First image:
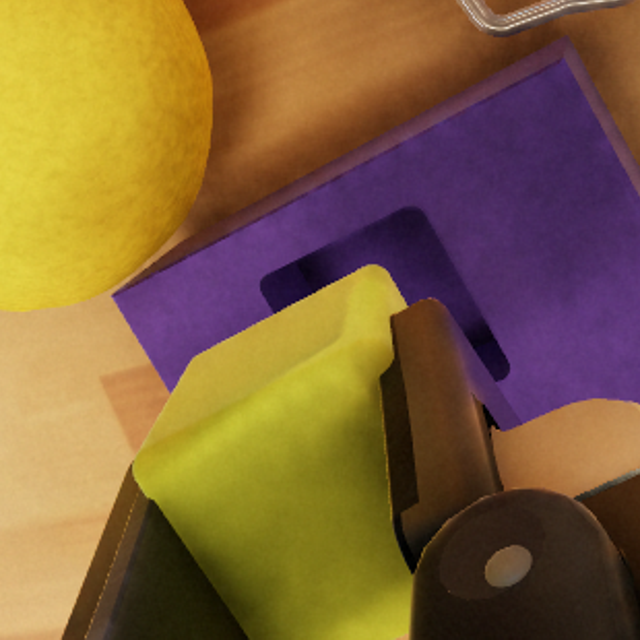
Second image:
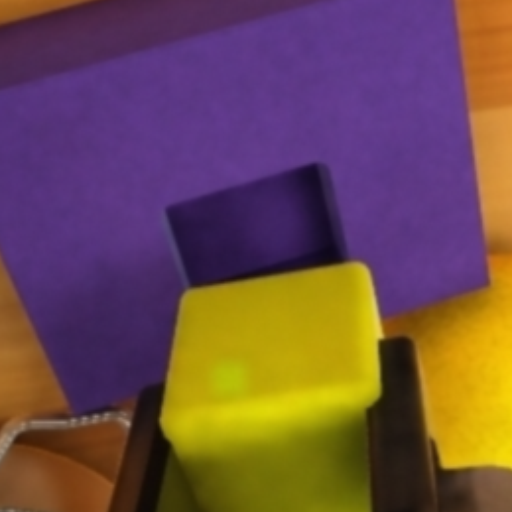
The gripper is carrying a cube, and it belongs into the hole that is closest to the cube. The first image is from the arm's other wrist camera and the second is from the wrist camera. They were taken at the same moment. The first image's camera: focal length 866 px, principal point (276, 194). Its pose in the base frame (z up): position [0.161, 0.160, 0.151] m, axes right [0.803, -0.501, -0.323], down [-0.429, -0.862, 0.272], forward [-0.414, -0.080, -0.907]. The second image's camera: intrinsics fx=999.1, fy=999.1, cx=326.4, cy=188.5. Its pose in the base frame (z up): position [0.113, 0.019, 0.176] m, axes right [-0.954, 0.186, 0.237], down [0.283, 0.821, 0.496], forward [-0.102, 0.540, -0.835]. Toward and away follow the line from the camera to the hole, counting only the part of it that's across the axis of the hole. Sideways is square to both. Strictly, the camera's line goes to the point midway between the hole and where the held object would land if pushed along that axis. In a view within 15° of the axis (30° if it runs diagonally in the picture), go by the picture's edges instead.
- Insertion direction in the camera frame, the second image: [-0.24, -0.50, 0.84]
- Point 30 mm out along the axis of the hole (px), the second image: (298, 359)
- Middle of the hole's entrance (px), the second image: (262, 253)
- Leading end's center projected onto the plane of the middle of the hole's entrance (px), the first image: (378, 323)

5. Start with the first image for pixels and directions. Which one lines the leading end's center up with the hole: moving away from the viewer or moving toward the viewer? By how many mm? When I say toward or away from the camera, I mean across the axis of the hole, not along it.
0.3 mm away
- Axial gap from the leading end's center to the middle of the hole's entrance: 25.0 mm
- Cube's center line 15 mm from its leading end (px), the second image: (290, 408)
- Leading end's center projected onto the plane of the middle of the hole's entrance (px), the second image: (263, 255)

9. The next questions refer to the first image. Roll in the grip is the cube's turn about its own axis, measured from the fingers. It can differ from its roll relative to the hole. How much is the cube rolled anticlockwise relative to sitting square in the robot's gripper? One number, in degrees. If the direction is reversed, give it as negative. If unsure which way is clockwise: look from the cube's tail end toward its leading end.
-2
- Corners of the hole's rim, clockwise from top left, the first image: (254, 280), (417, 200), (516, 374), (347, 437)

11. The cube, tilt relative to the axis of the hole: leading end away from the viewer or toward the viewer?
Away

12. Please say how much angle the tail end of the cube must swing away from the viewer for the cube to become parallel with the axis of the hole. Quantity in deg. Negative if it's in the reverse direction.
+10

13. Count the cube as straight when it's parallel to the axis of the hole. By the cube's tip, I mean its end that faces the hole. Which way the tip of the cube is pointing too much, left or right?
It points too much to the left.

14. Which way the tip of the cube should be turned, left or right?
It should be turned to the right.
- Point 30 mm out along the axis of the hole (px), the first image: (328, 424)
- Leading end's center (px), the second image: (291, 341)
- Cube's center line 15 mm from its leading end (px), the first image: (329, 458)
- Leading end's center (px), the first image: (337, 401)
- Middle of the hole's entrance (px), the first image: (380, 325)
